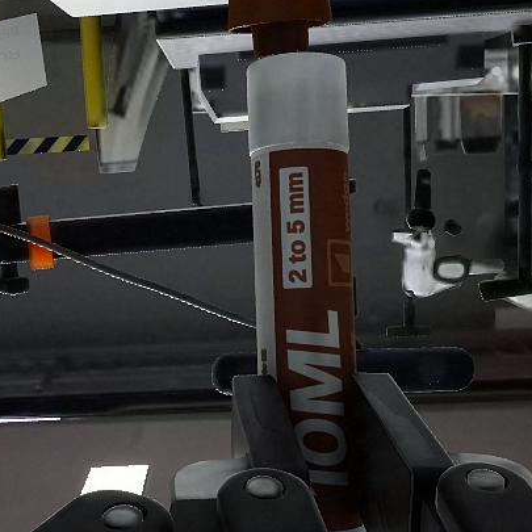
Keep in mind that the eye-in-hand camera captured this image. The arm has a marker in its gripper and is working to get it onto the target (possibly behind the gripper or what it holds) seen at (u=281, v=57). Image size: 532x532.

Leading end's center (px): (295, 66)
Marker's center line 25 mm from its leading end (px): (300, 202)
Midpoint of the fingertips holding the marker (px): (308, 428)
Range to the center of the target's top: 18.5 cm
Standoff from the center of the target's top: 2.1 mm
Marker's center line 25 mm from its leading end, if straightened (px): (303, 203)
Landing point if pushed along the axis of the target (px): (295, 55)
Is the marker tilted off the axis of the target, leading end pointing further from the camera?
Yes
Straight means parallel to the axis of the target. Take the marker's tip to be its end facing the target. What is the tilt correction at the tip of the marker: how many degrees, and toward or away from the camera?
13° toward the camera
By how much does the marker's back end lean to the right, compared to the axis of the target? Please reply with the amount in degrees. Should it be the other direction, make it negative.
-1
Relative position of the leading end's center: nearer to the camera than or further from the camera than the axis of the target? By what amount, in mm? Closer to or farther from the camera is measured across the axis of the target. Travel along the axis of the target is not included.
Can't tell exactly from this view: somewhere between 8.0 mm nearer and 5.0 mm further. A closer look or another angle would help.
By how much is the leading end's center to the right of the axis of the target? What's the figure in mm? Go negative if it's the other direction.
2.5
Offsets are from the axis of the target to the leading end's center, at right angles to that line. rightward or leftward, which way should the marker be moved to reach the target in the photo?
leftward
